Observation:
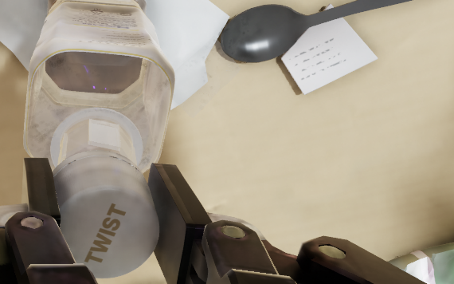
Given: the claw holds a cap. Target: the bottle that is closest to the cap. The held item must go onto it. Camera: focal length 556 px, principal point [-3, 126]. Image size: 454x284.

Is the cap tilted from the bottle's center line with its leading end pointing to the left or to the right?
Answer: Left
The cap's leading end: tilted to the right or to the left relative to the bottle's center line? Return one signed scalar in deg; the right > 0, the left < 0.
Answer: -7.6
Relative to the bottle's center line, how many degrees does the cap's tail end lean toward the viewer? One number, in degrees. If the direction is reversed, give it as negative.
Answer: +2.2
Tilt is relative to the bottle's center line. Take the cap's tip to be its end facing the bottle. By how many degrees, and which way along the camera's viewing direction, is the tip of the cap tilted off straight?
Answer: 2.2° away from the camera
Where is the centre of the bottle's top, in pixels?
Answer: [95, 177]
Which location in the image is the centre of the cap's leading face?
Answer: [94, 197]
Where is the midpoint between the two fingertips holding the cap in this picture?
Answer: [95, 189]
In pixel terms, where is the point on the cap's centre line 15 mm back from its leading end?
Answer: [102, 223]
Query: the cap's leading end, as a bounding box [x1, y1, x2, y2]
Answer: [42, 149, 147, 242]
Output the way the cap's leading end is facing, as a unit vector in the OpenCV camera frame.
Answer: [0.02, -0.36, 0.93]
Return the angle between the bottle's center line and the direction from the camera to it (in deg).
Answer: 28.8
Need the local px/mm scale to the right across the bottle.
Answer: 3.1
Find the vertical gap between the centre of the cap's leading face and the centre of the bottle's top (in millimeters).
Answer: 12
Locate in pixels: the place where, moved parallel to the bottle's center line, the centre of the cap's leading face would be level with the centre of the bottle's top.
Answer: [94, 178]
